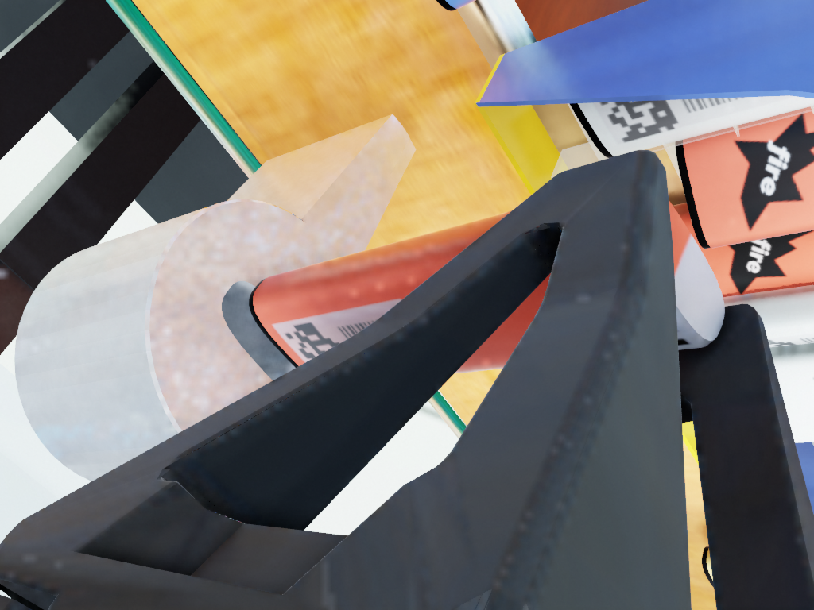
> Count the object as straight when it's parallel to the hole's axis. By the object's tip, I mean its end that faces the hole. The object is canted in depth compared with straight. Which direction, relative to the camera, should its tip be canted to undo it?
Toward the camera
